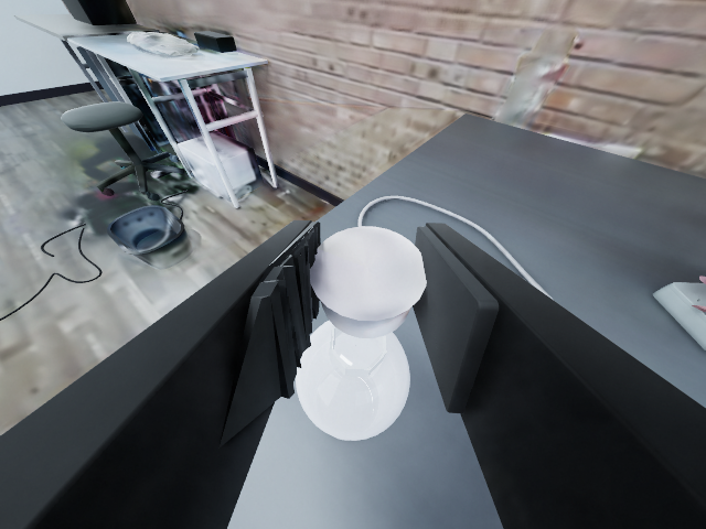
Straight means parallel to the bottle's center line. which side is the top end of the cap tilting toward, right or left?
left
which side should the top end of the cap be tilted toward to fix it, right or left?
right
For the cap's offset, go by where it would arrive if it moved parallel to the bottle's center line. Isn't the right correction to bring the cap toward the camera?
Yes
